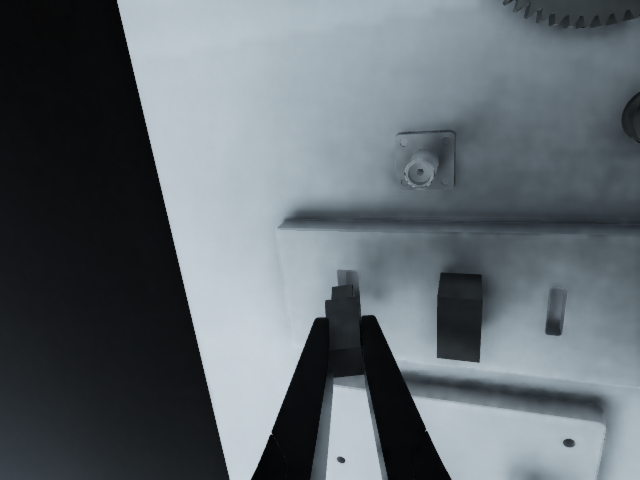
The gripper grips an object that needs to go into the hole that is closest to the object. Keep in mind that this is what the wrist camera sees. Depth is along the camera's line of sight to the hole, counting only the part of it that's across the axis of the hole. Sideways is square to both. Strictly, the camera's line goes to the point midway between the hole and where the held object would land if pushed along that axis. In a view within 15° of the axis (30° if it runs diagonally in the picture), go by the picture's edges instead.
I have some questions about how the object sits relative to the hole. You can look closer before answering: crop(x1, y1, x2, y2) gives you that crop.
crop(270, 240, 420, 390)
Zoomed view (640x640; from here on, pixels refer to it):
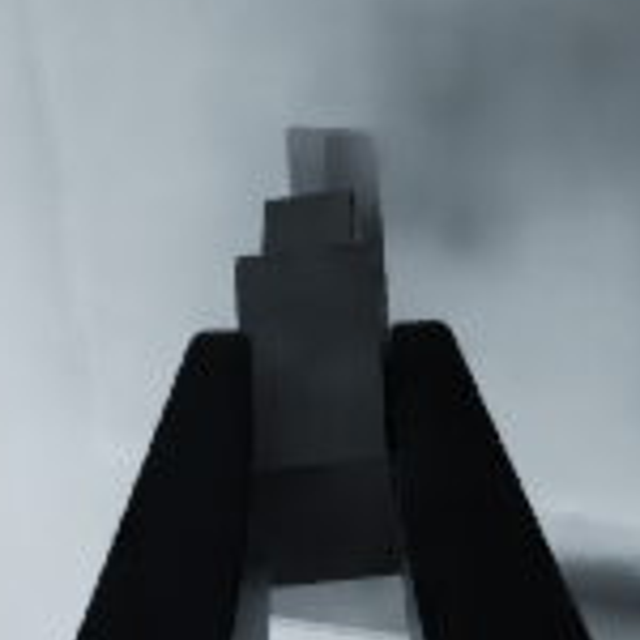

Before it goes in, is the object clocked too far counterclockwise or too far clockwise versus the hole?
counterclockwise

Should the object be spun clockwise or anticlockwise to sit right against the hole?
clockwise

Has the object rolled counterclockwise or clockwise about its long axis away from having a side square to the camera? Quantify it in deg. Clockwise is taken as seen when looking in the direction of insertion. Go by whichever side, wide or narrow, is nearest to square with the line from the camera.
Counterclockwise, 9 degrees

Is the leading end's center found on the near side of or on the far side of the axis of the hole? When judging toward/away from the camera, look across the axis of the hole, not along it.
Near side

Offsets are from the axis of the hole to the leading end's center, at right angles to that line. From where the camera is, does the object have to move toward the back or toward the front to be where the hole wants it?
back

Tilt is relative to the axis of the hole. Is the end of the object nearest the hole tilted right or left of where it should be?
left

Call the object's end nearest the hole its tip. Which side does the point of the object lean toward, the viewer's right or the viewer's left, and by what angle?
The viewer's left, 15°

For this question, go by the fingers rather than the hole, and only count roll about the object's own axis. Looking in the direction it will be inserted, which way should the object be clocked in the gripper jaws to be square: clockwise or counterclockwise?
Clockwise

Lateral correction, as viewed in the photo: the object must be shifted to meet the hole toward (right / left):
Left

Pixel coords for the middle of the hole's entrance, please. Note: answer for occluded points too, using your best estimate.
(338, 235)

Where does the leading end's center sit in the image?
(327, 296)

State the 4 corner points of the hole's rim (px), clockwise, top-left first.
(284, 125), (376, 130), (390, 342), (303, 334)

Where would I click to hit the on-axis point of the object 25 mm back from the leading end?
(328, 517)

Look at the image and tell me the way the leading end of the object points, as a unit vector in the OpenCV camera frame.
[0.05, -0.43, 0.90]

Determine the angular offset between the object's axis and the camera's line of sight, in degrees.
34 degrees

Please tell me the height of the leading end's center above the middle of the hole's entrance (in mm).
9.6 mm

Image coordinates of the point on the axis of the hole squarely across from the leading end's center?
(307, 296)

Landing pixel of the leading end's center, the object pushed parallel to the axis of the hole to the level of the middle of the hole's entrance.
(357, 235)
